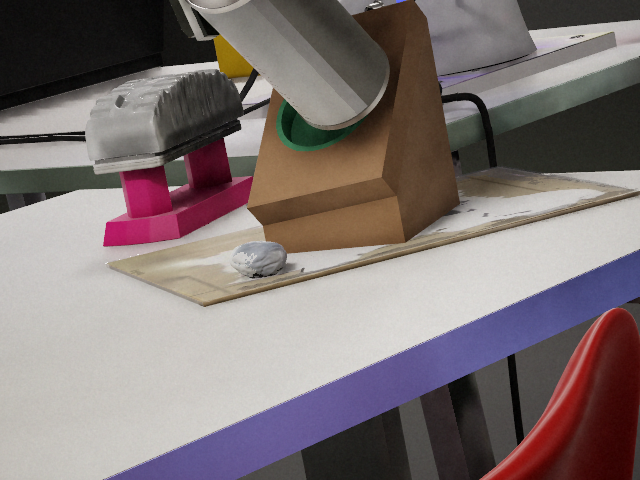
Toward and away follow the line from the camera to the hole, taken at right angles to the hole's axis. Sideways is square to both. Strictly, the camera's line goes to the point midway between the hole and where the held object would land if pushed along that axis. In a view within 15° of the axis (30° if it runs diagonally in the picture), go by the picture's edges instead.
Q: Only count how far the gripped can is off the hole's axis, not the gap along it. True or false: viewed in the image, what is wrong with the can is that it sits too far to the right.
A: True
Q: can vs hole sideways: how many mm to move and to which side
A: 15.3 mm, left
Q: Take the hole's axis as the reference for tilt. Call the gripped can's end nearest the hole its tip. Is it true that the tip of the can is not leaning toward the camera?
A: Yes
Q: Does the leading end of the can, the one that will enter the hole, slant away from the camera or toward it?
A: away
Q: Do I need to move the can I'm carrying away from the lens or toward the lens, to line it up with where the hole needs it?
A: I need to move it away from the lens.
